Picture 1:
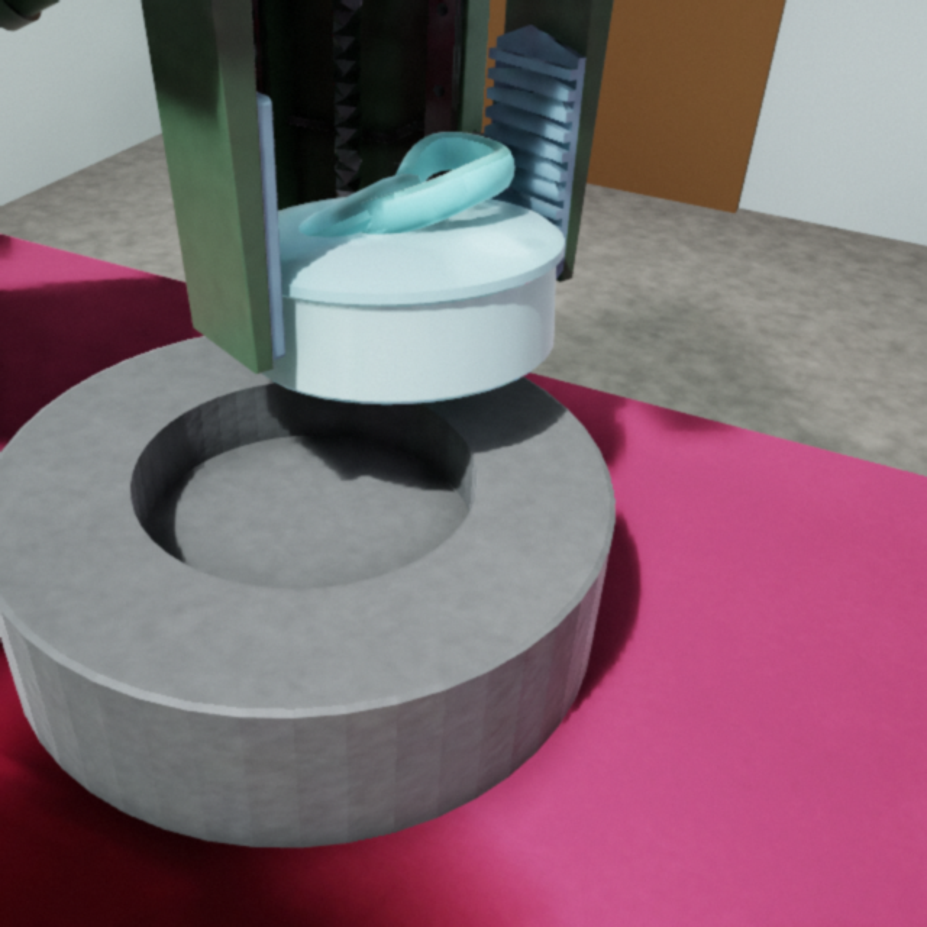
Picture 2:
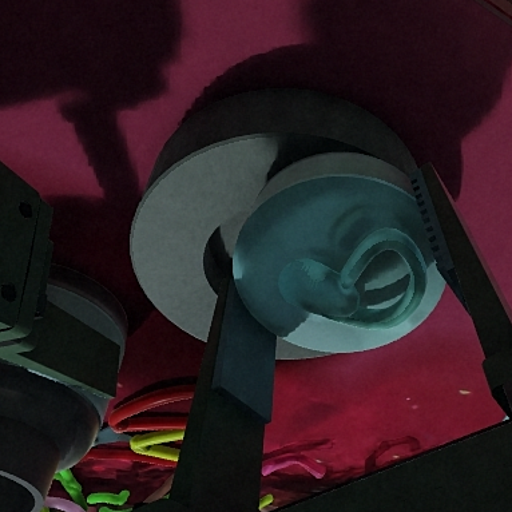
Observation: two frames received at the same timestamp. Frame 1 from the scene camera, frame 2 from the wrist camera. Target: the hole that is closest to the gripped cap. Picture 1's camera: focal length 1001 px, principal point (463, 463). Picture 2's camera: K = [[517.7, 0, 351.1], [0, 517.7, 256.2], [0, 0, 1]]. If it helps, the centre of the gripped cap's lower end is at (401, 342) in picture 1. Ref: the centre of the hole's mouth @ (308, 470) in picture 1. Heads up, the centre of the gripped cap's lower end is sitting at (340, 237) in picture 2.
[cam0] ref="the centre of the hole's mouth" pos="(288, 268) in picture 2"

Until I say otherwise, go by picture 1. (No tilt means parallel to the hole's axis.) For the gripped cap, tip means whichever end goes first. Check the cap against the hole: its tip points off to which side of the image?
Right
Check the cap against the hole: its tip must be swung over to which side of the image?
Left
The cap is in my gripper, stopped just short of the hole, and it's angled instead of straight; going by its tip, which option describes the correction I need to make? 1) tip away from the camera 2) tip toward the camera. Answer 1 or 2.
1
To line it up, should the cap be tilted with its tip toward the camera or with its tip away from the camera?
Tilt it 8° with its tip away from the camera.
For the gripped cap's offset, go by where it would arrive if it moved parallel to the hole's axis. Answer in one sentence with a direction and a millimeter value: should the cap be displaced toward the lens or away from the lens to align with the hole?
It should be displaced 27.3 mm toward the lens.
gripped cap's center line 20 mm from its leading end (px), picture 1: (397, 249)
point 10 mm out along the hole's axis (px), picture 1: (306, 428)
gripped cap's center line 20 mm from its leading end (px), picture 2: (340, 270)
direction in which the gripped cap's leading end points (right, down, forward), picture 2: [-0.02, -0.56, 0.83]
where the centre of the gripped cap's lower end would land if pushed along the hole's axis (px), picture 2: (339, 214)
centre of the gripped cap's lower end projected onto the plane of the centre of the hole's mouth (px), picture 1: (400, 395)
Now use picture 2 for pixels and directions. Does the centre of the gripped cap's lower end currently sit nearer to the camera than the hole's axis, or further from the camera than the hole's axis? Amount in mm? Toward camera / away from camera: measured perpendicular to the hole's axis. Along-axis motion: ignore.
nearer, 26.9 mm
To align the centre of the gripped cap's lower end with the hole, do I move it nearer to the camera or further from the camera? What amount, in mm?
further, 26.9 mm
